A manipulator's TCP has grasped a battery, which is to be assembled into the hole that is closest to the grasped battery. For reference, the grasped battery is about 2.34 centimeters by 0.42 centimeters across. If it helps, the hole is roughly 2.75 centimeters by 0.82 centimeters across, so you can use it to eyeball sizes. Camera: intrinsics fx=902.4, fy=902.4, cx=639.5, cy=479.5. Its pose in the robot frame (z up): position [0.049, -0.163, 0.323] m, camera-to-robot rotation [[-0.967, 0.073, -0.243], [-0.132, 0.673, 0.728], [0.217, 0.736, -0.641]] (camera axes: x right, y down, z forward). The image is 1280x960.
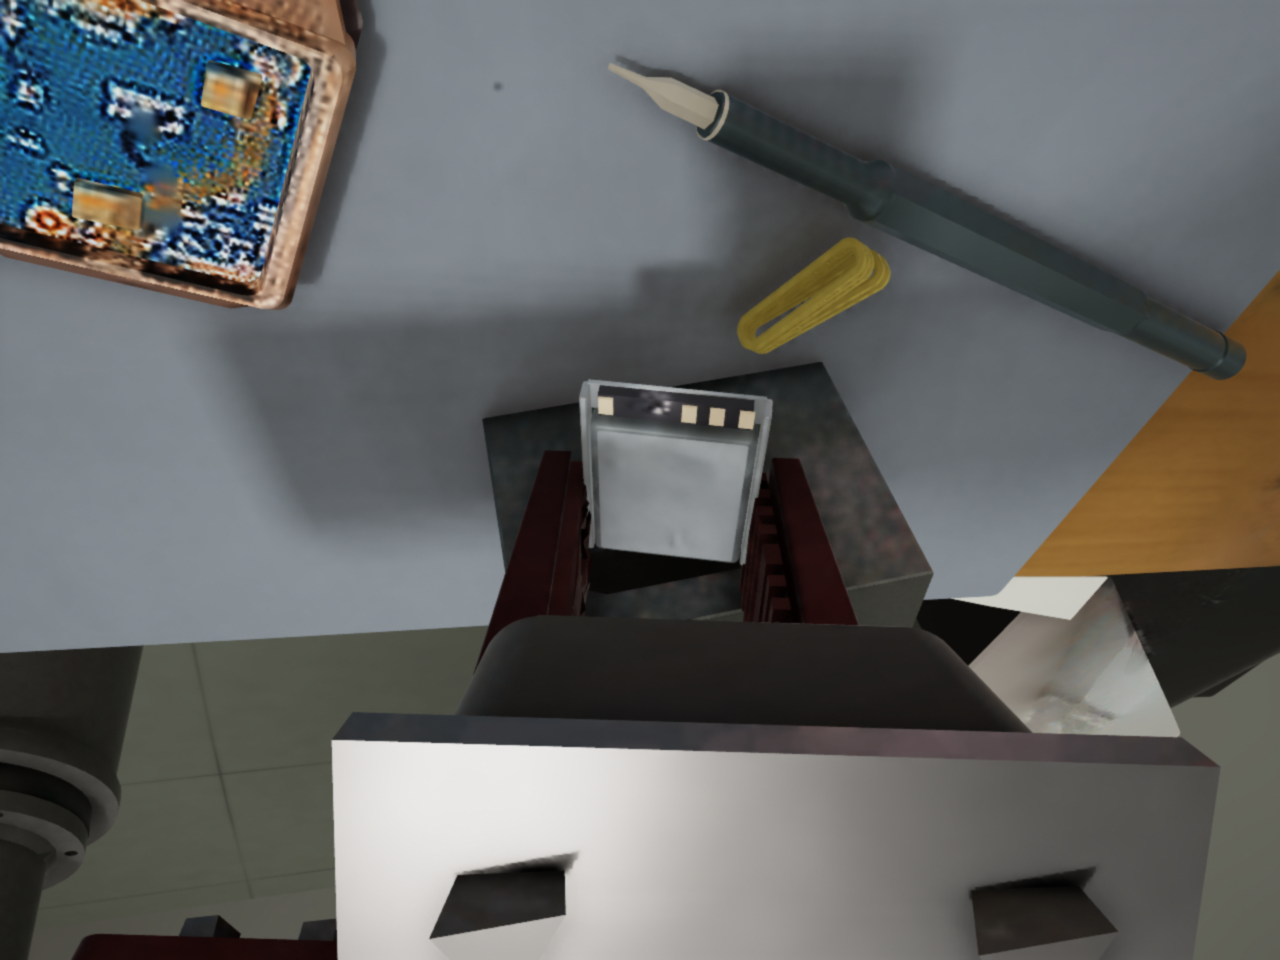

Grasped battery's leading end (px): x=667, y=550
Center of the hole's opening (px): x=668, y=559
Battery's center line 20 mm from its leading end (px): x=672, y=459
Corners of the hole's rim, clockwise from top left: x=577, y=555, x=745, y=523, x=761, y=564, x=587, y=598
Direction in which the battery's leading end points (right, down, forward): [-0.01, 0.65, 0.76]
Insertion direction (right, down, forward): [0.02, 0.65, 0.76]
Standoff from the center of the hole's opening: 0.0075 m
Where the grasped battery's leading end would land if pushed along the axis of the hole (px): x=666, y=579
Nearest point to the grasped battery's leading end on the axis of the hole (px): x=669, y=530
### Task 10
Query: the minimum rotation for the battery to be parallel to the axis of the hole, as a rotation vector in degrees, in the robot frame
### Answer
[0, 0, 2]
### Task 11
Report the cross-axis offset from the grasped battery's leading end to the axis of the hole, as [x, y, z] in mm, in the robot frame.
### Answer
[-1.2, -0.2, -3.6]
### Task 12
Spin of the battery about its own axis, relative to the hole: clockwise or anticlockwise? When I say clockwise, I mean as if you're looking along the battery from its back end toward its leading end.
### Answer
Clockwise
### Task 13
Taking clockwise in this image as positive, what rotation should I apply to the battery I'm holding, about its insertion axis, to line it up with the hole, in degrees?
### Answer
-19.9°
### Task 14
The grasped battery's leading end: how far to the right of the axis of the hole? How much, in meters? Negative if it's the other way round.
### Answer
-0.0003
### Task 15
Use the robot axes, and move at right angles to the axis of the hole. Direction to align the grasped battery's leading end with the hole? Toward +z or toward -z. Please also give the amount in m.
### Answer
0.0036 m -z
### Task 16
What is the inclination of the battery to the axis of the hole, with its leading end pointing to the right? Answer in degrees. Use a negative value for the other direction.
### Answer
-1.8
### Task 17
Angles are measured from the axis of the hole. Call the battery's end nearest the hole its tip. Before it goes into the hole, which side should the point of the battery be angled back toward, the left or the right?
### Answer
It should be angled back toward the right.
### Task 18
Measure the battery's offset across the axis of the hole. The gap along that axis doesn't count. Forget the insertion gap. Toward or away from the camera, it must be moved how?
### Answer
Away from the camera
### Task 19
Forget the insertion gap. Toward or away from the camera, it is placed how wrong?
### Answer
Too much toward the camera
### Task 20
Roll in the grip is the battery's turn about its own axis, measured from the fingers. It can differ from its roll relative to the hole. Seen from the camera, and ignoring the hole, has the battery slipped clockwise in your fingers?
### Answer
Yes
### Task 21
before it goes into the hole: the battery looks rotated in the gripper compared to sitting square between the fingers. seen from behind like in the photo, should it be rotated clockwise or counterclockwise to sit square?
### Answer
counterclockwise
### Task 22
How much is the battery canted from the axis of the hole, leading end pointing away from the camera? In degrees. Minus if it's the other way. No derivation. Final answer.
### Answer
-0.1
